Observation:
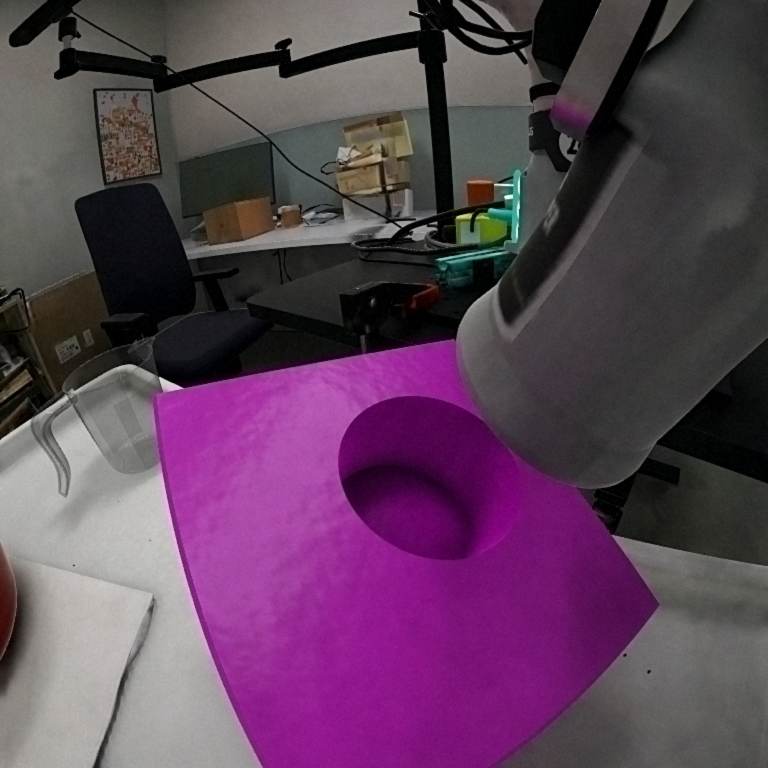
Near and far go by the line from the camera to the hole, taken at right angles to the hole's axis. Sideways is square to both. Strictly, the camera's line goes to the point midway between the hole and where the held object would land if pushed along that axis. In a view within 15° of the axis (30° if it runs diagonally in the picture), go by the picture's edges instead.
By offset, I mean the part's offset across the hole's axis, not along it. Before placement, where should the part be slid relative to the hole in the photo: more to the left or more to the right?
It should be slid more to the left.
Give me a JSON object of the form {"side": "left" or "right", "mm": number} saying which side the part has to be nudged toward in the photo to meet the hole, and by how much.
{"side": "left", "mm": 12}
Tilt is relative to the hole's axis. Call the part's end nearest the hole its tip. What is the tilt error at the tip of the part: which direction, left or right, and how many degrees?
Left, 6°
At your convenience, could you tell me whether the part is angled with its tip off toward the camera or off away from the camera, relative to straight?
Away
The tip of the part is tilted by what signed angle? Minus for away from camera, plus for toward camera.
-5°
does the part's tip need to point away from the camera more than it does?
no
